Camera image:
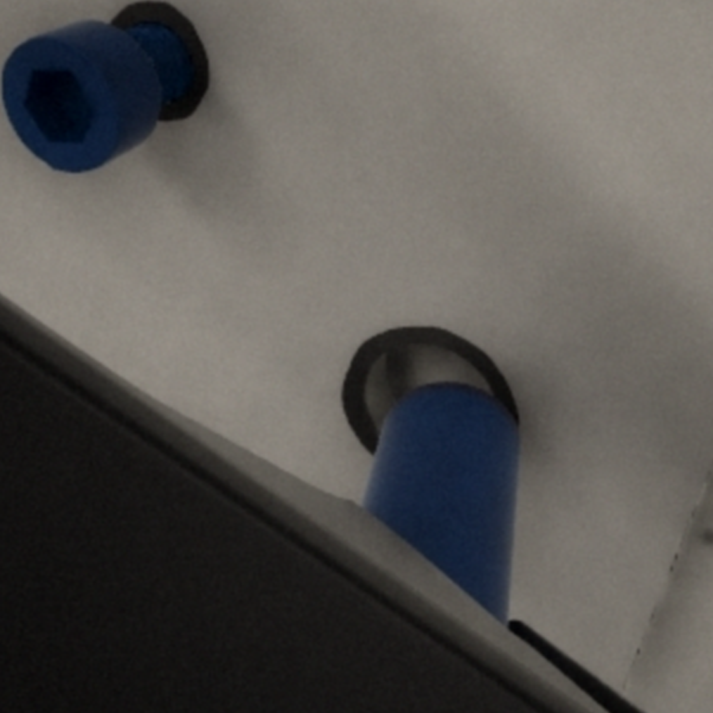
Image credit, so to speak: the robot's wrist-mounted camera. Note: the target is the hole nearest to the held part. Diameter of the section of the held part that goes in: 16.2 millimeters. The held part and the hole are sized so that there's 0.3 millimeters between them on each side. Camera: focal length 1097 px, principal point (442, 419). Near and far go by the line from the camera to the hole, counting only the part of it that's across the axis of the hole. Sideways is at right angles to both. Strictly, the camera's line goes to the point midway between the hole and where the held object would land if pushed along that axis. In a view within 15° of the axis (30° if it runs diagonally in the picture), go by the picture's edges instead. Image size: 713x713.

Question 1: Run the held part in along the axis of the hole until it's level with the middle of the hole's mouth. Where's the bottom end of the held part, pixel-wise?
(461, 422)

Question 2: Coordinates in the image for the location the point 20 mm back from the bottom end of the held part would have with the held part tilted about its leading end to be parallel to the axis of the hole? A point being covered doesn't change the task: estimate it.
(392, 540)

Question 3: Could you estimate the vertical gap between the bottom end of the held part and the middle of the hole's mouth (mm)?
4.2 mm

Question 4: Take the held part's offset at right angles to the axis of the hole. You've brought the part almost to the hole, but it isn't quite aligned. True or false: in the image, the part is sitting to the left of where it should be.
False

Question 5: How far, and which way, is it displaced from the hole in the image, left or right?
4.2 mm right

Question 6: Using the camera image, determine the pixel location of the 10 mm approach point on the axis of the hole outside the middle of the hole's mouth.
(401, 451)

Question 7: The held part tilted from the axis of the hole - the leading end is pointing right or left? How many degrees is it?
left, 11°

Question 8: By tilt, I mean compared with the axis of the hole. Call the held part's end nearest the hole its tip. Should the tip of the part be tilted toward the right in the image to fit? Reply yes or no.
yes

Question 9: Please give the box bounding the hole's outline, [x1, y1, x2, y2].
[363, 344, 497, 469]

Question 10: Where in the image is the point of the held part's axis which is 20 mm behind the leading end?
(432, 545)

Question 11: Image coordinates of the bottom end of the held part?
(451, 440)

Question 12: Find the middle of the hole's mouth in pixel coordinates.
(429, 408)

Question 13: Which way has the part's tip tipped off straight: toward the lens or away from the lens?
Away from the lens, by 6°.

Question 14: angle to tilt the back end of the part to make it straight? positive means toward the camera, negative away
-6°

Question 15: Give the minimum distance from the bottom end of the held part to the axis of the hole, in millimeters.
4.3 mm
